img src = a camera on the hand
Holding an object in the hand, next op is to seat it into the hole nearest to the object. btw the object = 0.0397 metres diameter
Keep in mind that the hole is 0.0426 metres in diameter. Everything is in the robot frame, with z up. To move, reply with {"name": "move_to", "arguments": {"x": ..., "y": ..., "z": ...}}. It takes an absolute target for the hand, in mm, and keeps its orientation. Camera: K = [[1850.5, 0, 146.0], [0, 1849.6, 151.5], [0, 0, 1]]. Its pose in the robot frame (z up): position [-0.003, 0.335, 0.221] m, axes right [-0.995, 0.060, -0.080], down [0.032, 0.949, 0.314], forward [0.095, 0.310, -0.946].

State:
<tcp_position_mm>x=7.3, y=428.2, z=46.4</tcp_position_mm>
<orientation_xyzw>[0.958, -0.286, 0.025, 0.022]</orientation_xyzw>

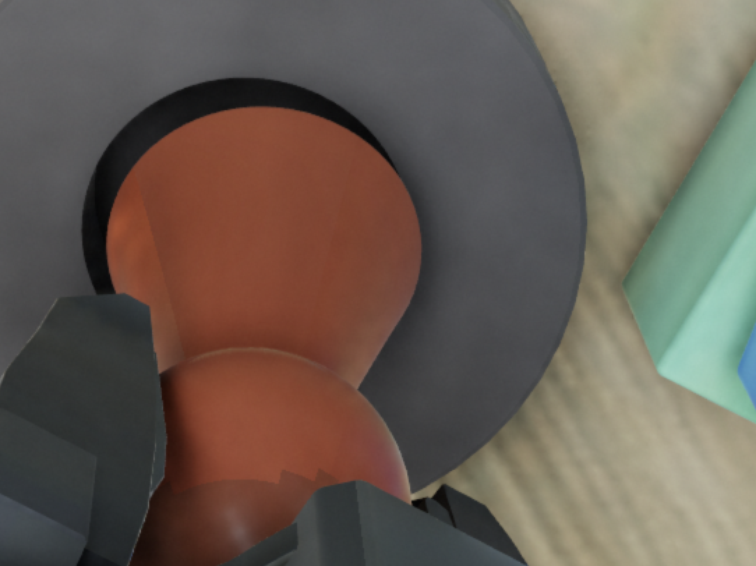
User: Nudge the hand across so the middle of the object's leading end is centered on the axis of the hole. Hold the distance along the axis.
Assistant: {"name": "move_to", "arguments": {"x": 9.7, "y": 428.4, "z": 46.4}}
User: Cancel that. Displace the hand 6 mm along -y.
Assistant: {"name": "move_to", "arguments": {"x": 7.3, "y": 422.2, "z": 46.4}}
